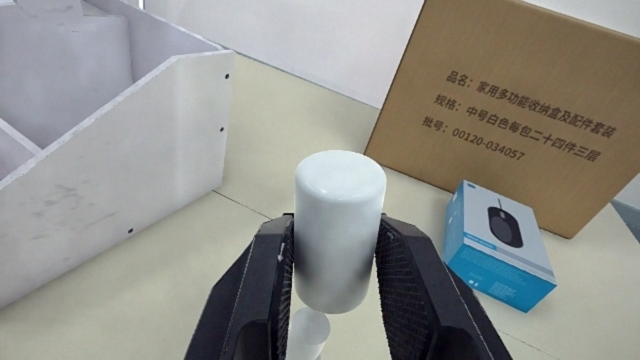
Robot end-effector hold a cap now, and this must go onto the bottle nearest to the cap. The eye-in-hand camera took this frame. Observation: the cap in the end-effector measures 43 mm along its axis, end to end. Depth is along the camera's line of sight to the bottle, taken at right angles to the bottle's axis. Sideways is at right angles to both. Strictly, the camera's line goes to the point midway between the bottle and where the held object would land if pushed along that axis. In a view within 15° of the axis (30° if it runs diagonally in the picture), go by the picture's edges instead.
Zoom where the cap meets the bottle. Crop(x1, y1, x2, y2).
crop(220, 130, 450, 360)
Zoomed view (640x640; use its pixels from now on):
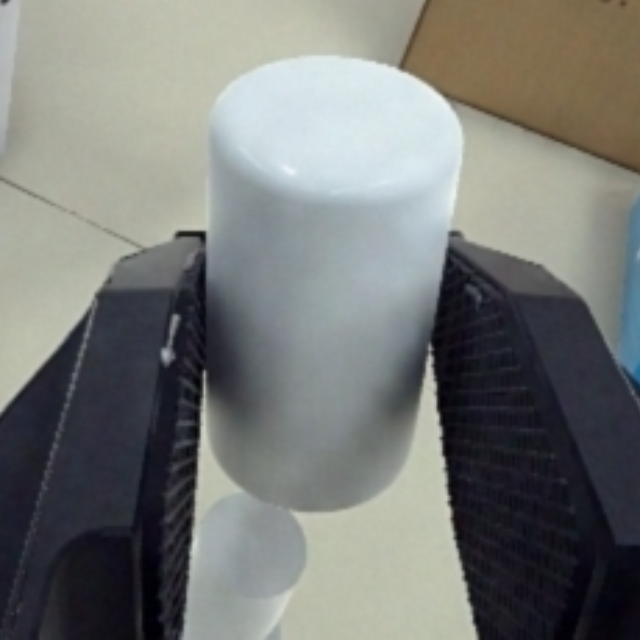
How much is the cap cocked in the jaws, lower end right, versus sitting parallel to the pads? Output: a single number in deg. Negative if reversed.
1
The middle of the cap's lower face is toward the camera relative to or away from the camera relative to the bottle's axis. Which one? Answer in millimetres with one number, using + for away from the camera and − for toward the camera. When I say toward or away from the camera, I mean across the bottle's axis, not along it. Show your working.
Lower end at x=309, y=421, bottle at x=255, y=539
Gap along the axis ≈ 22.8 mm
Pushed straight on, it lands at x=260, y=528
Its miss has a component of 11.8 px away from the camera
Scale that way ≈ 6.98 px/mm
Offset = 11.8 / 6.98 = 1.7 mm
Answer: 1.7
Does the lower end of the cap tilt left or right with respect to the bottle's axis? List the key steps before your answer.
Lower end at x=309, y=421
30 mm back along its center line: x=327, y=218
If it were straight, that would be at x=394, y=232
The difference has a component of 66.9 px left
At about 10.38 px/mm, that's 66.9 / 10.38 = 6.4 mm
Its top leans asin(6.4 / 30) = 12° that way, so its lower end points right
Answer: Right
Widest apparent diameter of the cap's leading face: 209 px
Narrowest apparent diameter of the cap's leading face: 169 px
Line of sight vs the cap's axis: 39°
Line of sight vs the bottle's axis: 33°
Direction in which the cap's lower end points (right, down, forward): [-0.04, 0.83, 0.55]
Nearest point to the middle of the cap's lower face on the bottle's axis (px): x=303, y=432
